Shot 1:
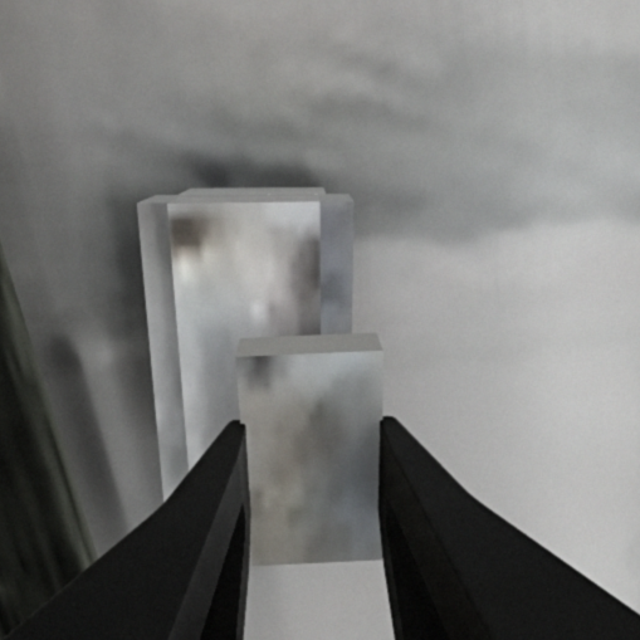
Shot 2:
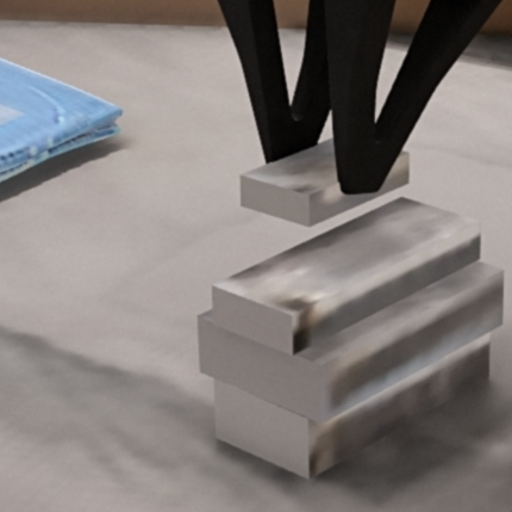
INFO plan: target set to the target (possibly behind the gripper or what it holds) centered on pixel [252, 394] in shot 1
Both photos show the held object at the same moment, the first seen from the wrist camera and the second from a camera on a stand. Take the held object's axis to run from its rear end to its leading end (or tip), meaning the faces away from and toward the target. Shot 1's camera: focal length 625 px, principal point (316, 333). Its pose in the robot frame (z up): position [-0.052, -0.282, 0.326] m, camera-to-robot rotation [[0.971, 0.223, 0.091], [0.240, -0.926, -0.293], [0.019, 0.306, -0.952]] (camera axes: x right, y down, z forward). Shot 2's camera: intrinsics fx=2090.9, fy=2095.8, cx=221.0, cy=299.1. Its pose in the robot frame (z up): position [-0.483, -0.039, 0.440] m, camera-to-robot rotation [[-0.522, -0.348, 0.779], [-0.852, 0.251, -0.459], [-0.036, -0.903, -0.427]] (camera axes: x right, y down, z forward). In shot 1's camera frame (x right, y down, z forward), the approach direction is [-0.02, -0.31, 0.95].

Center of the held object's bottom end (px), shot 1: (312, 439)
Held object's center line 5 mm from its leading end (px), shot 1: (312, 453)
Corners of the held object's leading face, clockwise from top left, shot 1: (239, 337), (376, 332), (376, 530), (254, 535)
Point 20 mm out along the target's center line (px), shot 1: (243, 439)
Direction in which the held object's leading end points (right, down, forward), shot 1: [-0.03, -0.33, 0.94]
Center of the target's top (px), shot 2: (350, 252)
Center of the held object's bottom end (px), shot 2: (325, 194)
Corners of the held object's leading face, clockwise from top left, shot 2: (240, 206), (341, 164), (409, 183), (309, 227)
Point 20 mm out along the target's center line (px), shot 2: (349, 184)
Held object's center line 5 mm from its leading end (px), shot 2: (325, 177)
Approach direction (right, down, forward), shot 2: [0.04, 0.90, 0.43]
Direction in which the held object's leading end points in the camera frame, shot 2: [0.03, 0.92, 0.40]
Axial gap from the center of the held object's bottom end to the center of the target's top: 12.5 mm
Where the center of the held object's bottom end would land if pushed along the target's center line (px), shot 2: (326, 236)
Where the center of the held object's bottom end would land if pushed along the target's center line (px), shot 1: (311, 412)
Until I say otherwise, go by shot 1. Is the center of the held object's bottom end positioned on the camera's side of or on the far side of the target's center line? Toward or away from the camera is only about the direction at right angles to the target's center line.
Far side
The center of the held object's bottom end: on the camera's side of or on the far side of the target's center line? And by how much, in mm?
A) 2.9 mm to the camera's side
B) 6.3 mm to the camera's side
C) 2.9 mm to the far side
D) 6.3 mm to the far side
C
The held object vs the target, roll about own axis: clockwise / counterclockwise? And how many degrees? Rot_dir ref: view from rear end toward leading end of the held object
1.3° counterclockwise
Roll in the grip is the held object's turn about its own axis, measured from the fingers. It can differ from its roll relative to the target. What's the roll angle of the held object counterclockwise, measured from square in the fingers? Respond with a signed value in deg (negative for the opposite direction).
0.8
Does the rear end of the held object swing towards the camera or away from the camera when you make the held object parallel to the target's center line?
Towards
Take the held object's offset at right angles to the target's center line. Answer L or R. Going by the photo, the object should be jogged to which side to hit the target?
L
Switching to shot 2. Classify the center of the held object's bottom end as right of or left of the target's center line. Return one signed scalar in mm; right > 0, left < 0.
-6.5
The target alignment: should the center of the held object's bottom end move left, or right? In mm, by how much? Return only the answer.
6.5 mm right
